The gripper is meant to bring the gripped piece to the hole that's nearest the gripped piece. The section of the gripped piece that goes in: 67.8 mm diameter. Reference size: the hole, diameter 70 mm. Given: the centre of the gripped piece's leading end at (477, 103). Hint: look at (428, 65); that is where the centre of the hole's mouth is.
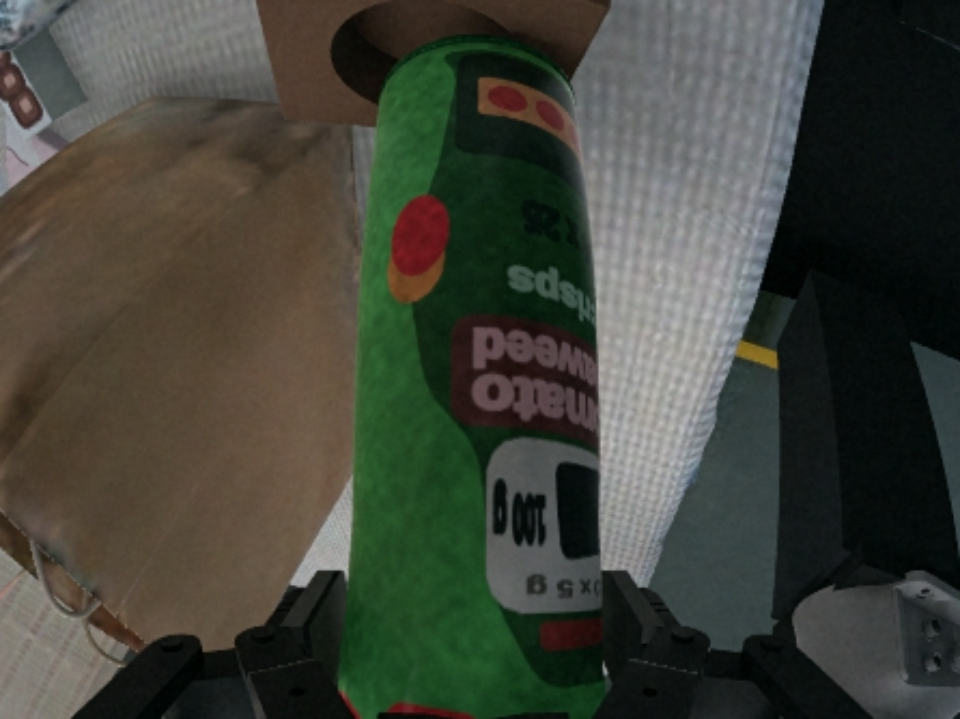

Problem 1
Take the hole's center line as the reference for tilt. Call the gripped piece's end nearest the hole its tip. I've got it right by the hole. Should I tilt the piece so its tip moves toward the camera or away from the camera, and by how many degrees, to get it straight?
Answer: Tip toward the camera, 10°
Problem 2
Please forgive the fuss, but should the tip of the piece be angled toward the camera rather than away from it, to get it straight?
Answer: Yes
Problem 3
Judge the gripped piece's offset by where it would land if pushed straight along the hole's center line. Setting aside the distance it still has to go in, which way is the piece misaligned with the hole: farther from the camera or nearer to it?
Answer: Farther
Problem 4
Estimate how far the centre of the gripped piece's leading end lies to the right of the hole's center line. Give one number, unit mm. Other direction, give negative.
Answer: +19.5
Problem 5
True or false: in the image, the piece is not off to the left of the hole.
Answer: True
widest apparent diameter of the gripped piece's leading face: 194 px
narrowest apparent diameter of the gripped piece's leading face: 128 px
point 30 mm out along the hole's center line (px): (414, 128)
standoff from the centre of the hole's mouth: 11.9 mm
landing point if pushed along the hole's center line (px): (481, 79)
